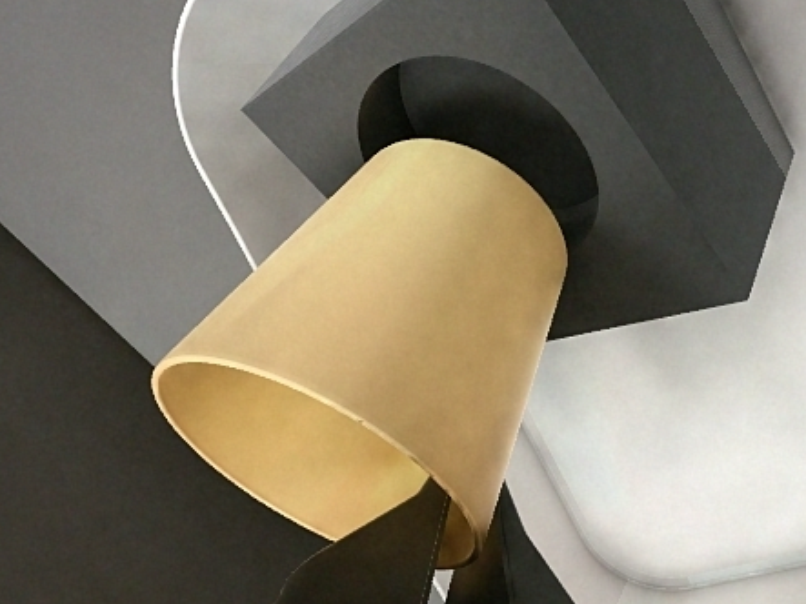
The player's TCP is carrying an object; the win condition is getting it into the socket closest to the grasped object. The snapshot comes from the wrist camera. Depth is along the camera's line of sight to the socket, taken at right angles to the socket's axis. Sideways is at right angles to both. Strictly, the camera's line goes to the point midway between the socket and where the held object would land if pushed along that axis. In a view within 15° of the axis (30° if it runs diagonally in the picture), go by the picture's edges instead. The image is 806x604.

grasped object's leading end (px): [463, 229]
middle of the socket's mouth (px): [474, 174]
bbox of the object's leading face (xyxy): [363, 135, 569, 306]
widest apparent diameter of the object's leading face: 226 px
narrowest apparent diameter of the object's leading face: 143 px
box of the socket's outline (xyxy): [358, 55, 598, 268]
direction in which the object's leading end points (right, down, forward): [0.40, -0.77, 0.49]
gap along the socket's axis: 6.9 mm
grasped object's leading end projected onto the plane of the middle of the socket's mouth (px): [474, 211]
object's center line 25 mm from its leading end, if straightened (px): [422, 300]

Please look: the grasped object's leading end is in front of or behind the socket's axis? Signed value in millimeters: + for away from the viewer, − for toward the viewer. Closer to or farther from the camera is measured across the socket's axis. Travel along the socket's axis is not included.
+11.7

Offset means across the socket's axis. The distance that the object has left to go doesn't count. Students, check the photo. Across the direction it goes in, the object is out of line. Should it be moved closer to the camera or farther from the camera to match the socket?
Closer

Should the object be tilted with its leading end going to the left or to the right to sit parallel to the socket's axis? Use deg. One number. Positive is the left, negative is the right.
+1
